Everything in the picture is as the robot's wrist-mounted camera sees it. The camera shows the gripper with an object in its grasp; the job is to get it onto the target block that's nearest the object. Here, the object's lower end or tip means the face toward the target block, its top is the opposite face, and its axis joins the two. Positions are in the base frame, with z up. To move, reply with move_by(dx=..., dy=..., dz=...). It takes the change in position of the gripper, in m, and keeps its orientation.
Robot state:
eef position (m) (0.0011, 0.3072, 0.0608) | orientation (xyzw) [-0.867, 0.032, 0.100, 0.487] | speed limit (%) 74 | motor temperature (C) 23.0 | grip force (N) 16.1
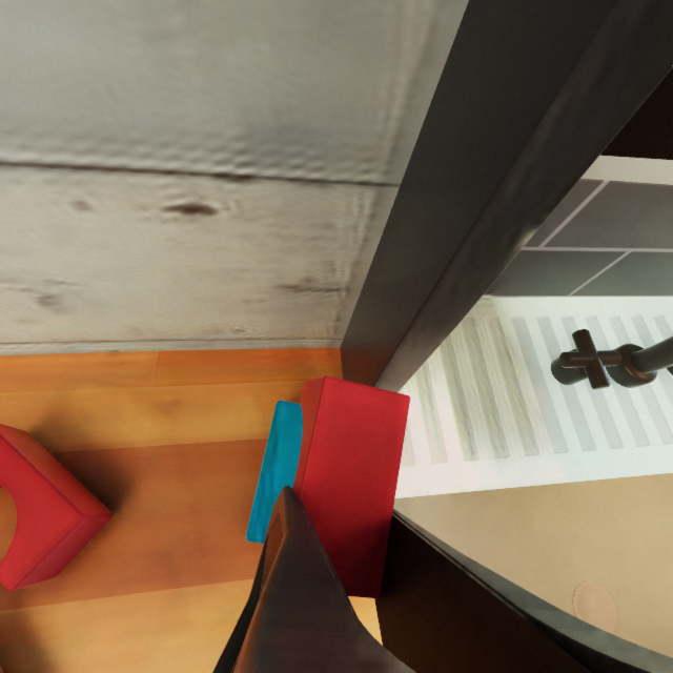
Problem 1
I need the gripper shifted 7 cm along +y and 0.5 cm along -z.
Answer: move_by(dx=0.0000, dy=0.0700, dz=-0.0050)
